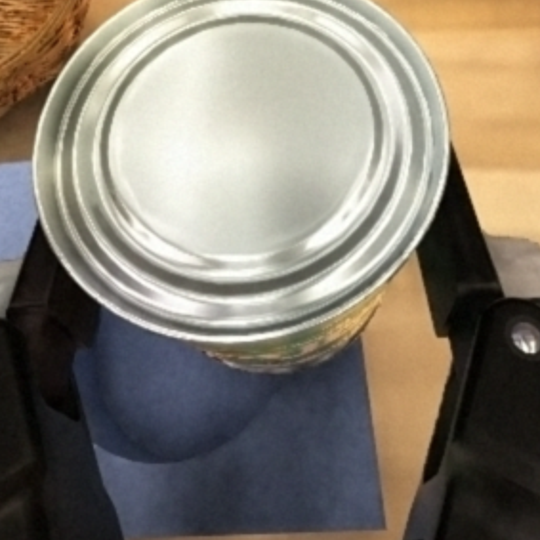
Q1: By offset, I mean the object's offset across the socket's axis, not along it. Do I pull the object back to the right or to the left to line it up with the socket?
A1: left

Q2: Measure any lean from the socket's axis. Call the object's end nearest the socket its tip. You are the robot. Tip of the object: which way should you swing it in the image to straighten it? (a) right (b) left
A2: a

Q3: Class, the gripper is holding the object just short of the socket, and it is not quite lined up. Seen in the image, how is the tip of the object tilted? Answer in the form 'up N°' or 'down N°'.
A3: up 3°

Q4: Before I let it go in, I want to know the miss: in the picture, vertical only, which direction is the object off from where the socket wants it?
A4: Up
